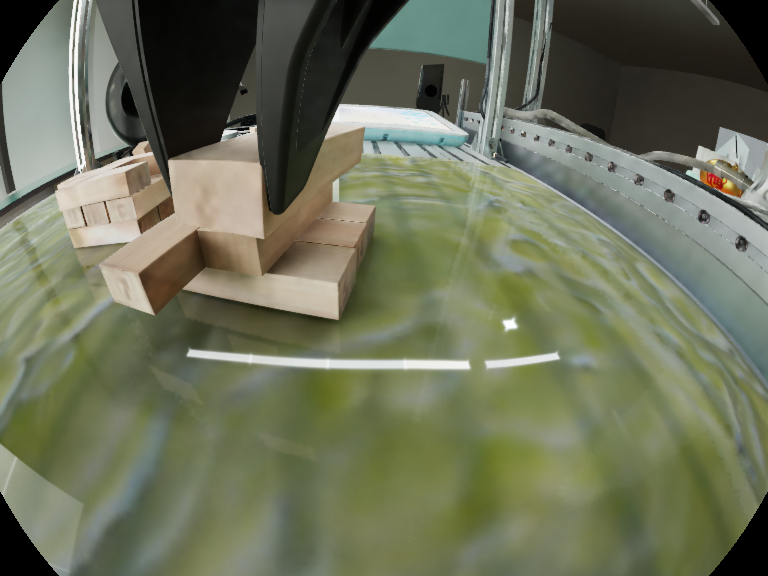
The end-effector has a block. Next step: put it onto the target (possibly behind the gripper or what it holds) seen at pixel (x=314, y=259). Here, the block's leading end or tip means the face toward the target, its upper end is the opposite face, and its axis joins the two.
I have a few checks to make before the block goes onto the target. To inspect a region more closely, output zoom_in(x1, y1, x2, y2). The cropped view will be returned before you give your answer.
zoom_in(150, 40, 440, 330)
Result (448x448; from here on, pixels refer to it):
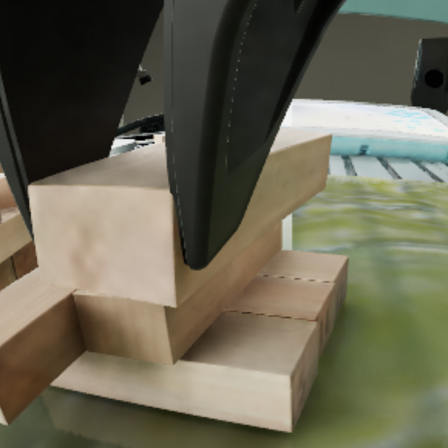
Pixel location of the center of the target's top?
(253, 339)
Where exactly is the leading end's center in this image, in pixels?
(220, 217)
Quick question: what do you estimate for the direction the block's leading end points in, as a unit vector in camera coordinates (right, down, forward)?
[-0.14, 0.80, 0.58]
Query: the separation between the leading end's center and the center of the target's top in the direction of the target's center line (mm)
28.1 mm
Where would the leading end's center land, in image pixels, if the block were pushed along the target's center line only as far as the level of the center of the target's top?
(229, 340)
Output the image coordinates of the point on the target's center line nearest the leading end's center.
(248, 215)
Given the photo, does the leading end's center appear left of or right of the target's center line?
Left
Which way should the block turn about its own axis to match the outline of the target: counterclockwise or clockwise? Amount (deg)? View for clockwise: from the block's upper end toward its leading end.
Counterclockwise, 1 degree
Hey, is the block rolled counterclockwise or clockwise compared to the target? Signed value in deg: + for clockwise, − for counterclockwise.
1
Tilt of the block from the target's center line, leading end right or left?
Left
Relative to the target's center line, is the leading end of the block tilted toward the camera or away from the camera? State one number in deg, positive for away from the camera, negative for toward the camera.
2
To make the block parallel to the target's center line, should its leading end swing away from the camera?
No
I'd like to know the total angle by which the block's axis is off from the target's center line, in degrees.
4 degrees
